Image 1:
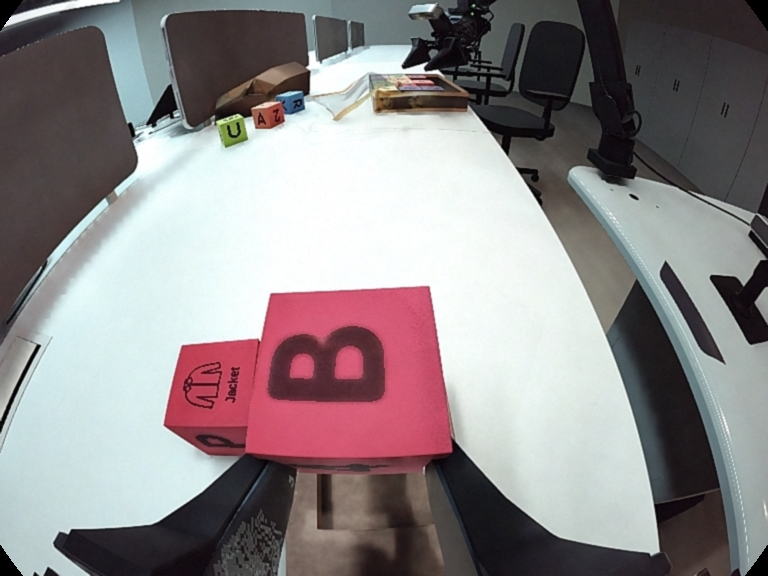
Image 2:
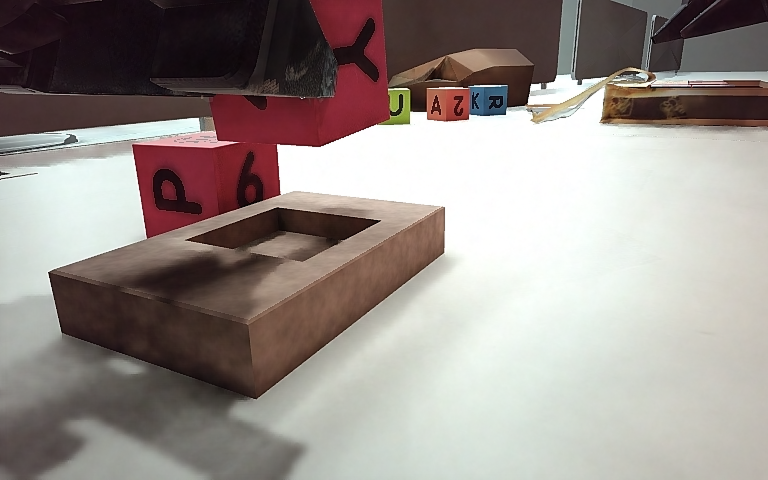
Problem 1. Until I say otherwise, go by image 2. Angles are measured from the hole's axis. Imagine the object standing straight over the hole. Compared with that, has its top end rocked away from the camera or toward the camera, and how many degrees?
Toward the camera, 4 degrees.
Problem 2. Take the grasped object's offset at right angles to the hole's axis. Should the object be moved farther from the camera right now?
No
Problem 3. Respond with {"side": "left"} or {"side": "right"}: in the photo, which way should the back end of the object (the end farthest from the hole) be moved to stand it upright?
{"side": "right"}
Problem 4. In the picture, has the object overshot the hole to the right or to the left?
It has overshot to the right.
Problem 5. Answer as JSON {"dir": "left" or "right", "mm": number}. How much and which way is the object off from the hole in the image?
{"dir": "right", "mm": 10}
